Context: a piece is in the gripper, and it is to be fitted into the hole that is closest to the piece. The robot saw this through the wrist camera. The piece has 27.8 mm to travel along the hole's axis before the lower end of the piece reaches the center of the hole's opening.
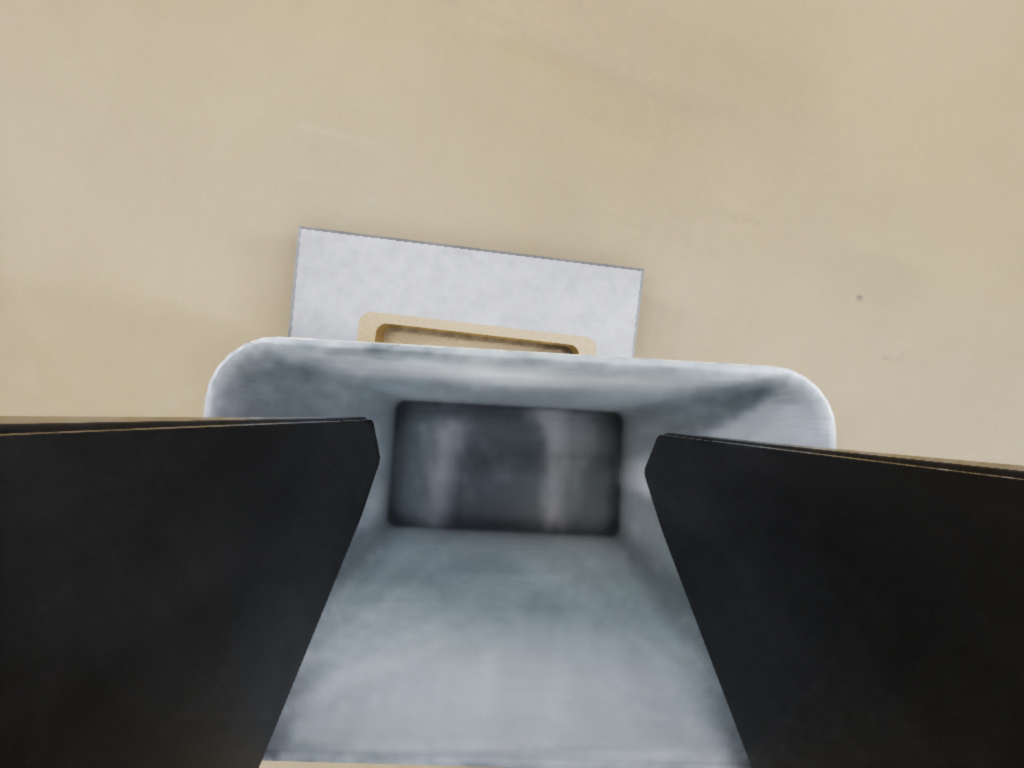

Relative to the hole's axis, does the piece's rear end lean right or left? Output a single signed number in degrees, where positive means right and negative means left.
0

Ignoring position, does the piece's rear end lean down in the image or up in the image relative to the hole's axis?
up

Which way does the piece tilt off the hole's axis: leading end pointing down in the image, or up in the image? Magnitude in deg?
6° down

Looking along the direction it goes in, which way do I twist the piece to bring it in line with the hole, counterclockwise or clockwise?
Twist it 3° clockwise.

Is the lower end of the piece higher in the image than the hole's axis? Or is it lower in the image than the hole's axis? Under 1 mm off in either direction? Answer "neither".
lower

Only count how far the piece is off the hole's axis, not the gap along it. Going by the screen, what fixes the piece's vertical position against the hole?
Bring it higher

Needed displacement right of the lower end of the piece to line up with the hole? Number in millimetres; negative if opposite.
-13.3

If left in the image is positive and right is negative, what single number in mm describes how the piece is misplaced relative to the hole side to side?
-13.3 mm

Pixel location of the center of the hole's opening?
[473, 391]

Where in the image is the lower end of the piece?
[506, 467]

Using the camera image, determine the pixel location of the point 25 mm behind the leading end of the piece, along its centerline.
[508, 478]

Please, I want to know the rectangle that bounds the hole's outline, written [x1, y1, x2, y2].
[365, 322, 580, 458]

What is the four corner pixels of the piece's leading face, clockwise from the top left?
[396, 399], [621, 412], [617, 535], [387, 525]

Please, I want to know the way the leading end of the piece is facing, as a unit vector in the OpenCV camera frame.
[-0.04, 0.07, 1.00]

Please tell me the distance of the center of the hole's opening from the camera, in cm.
17.6 cm

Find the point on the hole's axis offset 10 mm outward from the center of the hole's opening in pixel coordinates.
[472, 392]

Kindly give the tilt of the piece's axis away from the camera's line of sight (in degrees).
7

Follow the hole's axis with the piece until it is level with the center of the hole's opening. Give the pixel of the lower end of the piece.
[504, 452]

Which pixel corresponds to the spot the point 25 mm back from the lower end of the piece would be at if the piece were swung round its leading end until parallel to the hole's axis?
[508, 487]

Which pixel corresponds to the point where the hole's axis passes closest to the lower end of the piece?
[469, 395]
